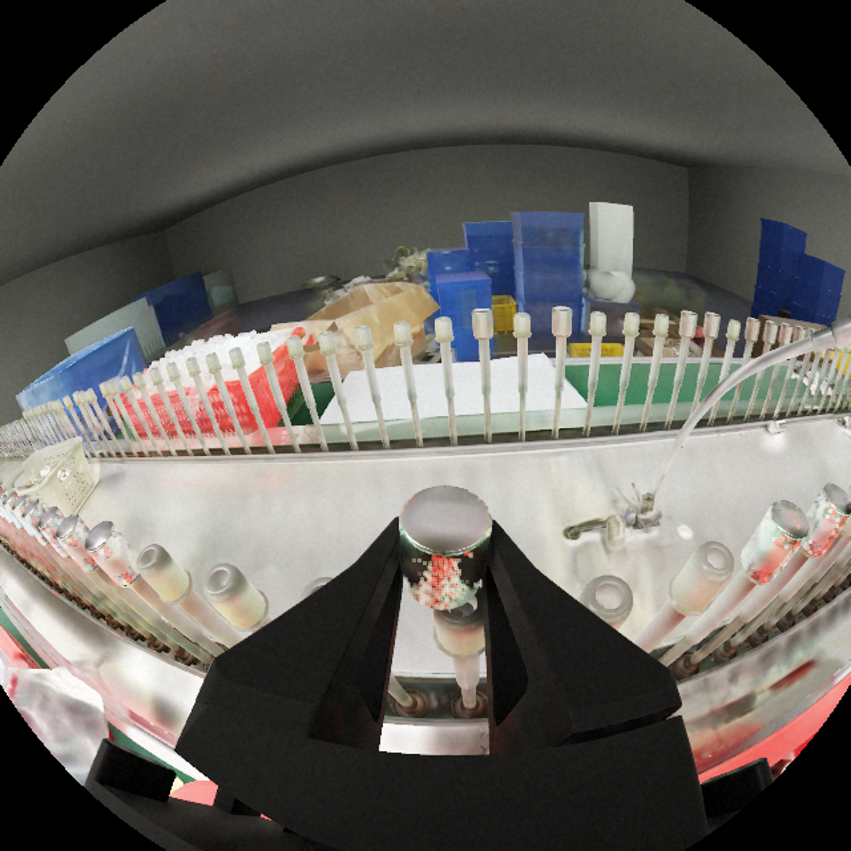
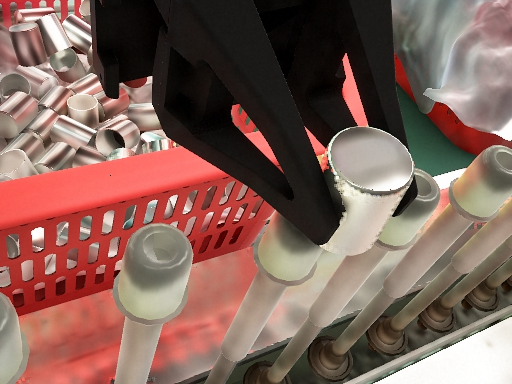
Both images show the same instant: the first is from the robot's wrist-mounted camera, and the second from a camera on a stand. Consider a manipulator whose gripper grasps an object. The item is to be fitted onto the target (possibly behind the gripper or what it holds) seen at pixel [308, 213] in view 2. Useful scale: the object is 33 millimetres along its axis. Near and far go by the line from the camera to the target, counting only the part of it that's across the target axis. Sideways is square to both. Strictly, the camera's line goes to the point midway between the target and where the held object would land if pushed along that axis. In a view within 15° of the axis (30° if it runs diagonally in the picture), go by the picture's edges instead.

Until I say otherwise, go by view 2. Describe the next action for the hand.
Tilt the object's rear end 4° to the right and 5° away from the viewer, pivoting on its leading end. Shift the object 10.5 mm to the left. Then push it straight on.
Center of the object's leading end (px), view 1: (442, 576)
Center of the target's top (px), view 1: (461, 602)
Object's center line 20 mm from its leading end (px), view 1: (444, 542)
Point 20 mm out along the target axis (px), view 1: (459, 572)
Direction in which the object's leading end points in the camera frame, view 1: [0.01, 0.83, 0.56]
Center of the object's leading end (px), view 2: (341, 221)
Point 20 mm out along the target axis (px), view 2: (329, 174)
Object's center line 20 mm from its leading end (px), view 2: (359, 183)
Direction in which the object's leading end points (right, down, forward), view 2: [-0.15, 0.60, 0.79]
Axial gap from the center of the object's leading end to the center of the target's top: 4.0 mm
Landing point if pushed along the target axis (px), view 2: (336, 228)
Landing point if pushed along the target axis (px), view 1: (443, 582)

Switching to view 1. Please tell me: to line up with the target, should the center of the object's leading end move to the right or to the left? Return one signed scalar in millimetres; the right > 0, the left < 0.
+5.3
